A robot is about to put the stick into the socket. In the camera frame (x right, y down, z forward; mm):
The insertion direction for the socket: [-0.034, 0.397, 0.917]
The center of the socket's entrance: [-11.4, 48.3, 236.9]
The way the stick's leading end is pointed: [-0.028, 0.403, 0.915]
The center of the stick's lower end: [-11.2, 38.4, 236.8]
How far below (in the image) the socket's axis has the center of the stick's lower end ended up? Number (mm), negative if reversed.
-9.0
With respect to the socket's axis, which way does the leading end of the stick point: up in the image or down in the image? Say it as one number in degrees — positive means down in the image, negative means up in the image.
0
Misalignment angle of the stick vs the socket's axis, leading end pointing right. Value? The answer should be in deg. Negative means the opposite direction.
0
